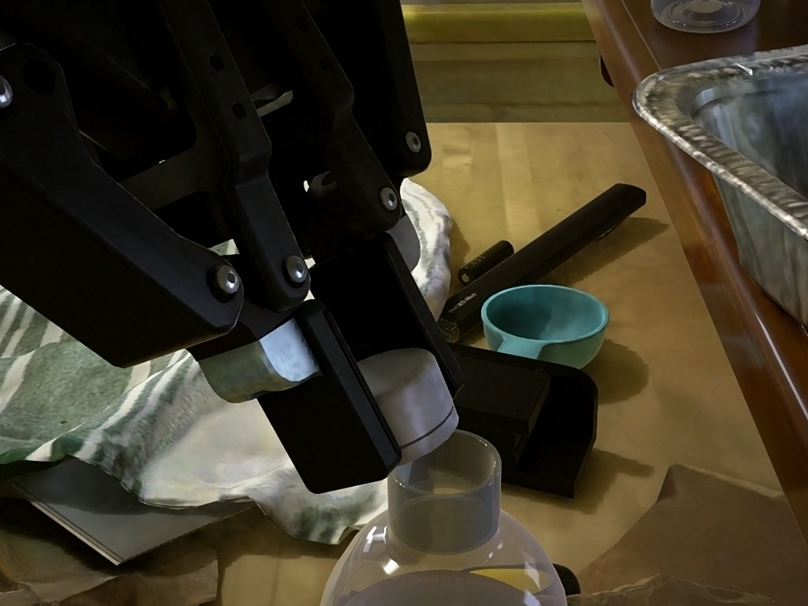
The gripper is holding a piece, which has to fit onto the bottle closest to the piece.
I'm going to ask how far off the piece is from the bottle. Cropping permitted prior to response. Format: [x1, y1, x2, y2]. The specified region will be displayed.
[260, 246, 620, 606]
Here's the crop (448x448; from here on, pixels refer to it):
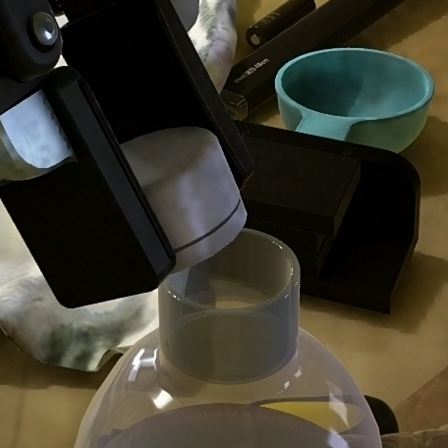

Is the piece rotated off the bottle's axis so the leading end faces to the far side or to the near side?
near side

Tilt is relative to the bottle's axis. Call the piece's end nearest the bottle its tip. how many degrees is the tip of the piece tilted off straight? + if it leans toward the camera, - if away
+11°

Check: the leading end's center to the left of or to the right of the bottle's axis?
left

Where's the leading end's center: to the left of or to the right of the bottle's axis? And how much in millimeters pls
left, 9.6 mm

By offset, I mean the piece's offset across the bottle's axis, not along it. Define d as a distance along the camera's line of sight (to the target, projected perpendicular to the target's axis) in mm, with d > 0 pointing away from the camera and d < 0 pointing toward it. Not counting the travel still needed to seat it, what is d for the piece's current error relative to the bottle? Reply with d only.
-12.1

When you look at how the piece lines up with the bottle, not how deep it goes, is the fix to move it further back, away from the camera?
Yes

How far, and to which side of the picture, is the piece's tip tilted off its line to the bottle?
19° to the right

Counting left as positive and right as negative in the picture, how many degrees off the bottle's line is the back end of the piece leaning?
19°
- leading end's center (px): (173, 240)
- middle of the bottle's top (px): (229, 267)
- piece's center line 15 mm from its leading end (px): (142, 161)
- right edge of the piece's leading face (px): (249, 215)
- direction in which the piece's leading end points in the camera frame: [0.34, 0.90, 0.28]
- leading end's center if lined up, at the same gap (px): (229, 199)
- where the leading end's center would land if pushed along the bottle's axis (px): (174, 310)
